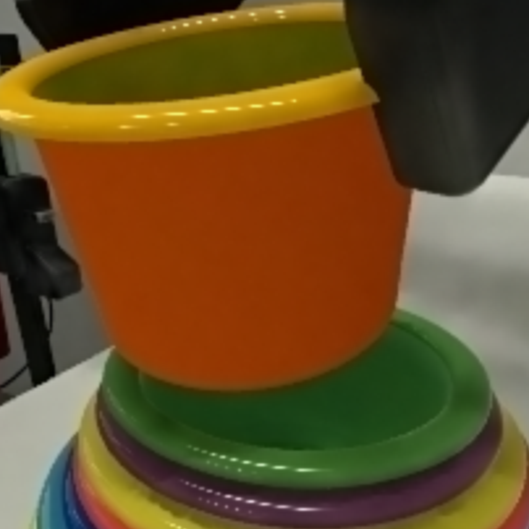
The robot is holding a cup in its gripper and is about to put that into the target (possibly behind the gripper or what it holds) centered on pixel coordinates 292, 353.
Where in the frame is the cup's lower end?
(250, 311)
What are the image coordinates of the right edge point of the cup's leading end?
(387, 302)
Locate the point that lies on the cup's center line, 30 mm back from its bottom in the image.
(224, 84)
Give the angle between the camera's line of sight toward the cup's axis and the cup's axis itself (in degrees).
58.0 degrees
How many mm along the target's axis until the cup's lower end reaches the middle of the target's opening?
4.5 mm
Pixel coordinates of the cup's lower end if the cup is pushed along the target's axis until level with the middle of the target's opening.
(249, 338)
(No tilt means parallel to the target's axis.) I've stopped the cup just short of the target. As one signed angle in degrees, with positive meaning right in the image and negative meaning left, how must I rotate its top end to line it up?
5.6°
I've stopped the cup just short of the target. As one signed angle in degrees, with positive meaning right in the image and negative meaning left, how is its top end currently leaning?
-5.6°
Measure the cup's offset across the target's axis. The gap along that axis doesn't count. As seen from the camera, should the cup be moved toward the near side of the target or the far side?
near
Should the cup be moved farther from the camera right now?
No
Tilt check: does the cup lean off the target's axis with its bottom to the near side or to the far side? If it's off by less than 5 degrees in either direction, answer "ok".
Far side
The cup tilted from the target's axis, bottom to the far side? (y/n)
Yes
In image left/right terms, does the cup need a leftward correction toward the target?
No
